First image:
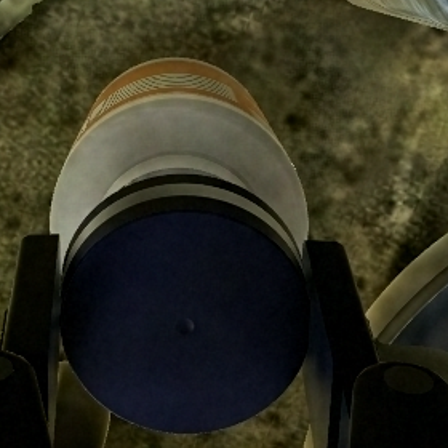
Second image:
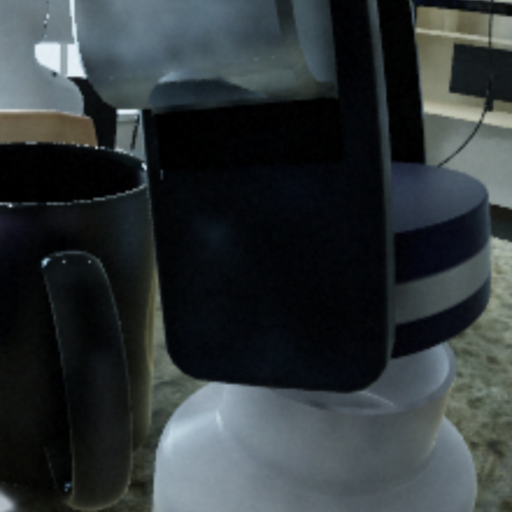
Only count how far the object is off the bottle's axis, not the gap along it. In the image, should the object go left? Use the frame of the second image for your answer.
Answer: No
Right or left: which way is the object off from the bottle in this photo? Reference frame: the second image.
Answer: It's off to the left.
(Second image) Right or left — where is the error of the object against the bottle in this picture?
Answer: Left
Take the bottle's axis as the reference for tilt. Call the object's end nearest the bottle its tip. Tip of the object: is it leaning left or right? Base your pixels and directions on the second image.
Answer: Right.
